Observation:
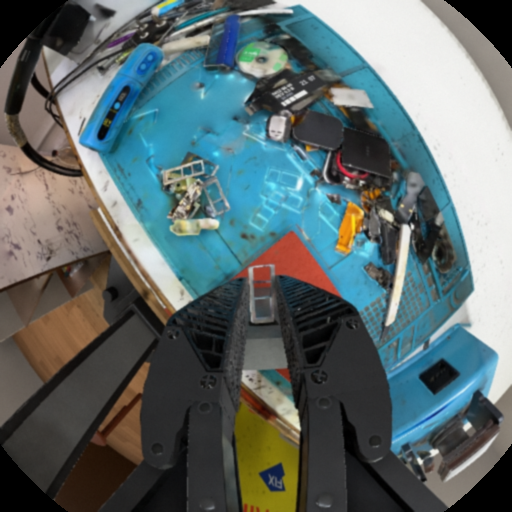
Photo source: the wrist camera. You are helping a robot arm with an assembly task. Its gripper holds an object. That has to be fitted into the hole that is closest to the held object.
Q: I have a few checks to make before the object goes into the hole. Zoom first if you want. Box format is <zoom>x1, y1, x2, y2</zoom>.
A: <zoom>200, 230, 320, 350</zoom>
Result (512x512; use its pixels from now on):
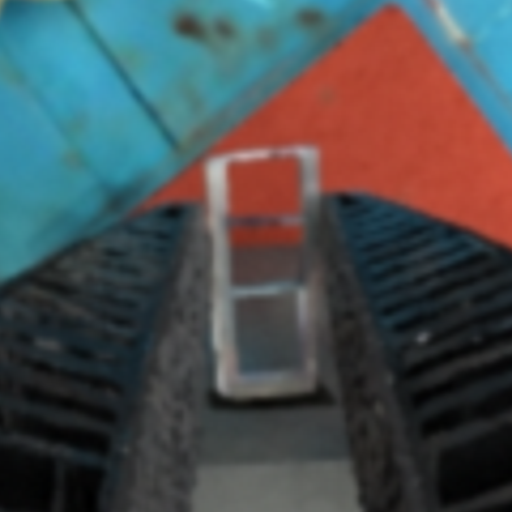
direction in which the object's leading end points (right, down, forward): [0.04, 0.96, 0.29]
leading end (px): (267, 393)
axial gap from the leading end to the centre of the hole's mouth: 2 mm

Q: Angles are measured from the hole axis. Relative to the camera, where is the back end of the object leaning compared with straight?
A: Toward the camera

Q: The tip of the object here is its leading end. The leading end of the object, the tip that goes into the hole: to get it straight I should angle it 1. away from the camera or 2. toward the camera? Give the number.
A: 2

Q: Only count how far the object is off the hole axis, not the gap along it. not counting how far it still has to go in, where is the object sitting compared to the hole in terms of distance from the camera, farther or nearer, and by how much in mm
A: nearer, 2 mm

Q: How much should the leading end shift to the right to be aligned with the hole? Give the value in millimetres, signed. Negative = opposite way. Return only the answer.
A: 0
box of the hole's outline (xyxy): [205, 384, 336, 411]
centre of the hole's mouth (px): (270, 398)
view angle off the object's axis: 56°
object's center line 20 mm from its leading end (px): (264, 268)
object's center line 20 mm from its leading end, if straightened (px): (265, 262)
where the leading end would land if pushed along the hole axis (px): (267, 405)
